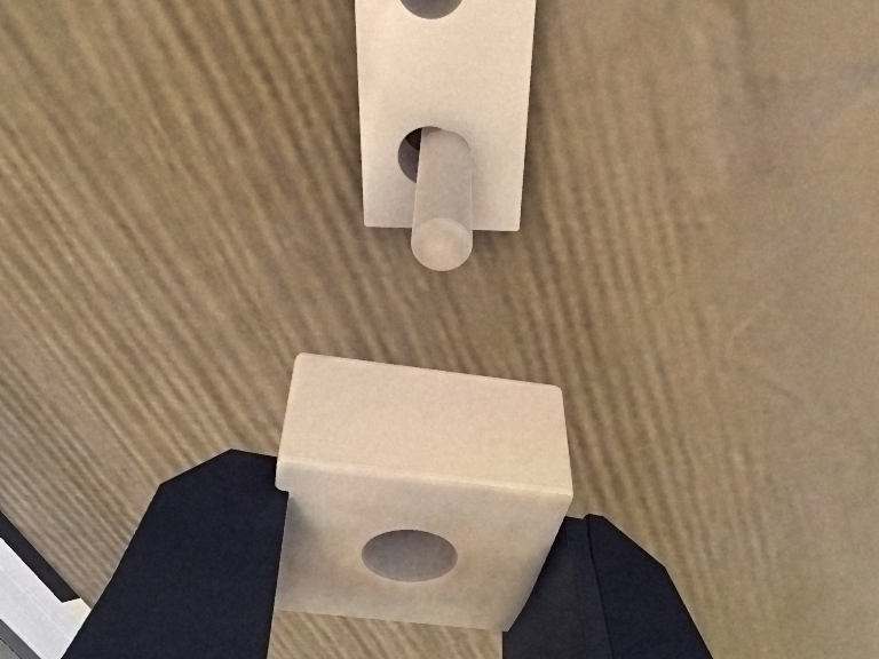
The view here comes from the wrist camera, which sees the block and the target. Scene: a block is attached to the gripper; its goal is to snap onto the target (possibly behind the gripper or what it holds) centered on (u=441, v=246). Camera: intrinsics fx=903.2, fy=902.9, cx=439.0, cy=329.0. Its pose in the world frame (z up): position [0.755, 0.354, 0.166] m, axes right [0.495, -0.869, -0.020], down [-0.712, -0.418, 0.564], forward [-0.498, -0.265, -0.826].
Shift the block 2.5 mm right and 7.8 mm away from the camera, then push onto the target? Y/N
No. That move goes the wrong way. Swing the block's back end 10° toward the camera, pivoting on its leading end. Move the block 2.5 mm right and 7.8 mm toward the camera. Then slide it straight on.
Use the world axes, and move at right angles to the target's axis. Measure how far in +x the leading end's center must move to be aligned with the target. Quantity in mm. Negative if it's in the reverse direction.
8.0
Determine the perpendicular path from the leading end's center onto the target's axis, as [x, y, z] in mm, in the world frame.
[8.0, 1.3, 0.0]
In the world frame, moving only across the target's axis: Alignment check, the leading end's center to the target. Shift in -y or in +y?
+y
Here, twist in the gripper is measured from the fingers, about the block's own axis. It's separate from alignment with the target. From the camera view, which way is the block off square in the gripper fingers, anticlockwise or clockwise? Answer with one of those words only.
anticlockwise
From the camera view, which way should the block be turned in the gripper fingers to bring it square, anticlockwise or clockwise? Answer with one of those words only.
clockwise
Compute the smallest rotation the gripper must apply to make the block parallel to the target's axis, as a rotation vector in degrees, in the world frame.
[-5, 8, 0]
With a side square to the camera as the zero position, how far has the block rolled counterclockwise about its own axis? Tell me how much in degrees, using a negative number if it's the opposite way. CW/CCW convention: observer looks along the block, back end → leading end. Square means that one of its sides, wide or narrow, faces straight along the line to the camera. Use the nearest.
-7
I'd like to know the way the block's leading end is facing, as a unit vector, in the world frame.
[0.15, 0.09, -0.99]
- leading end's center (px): (412, 447)
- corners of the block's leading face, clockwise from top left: (293, 348), (566, 382), (509, 528), (281, 504)
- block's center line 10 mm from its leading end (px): (409, 518)
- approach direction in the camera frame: [0.02, -0.56, 0.83]
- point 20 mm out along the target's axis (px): (439, 322)
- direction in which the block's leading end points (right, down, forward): [0.01, -0.70, 0.72]
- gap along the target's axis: 35.9 mm
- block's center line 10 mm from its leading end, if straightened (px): (408, 508)
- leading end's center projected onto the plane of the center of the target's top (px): (423, 290)
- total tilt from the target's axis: 10°
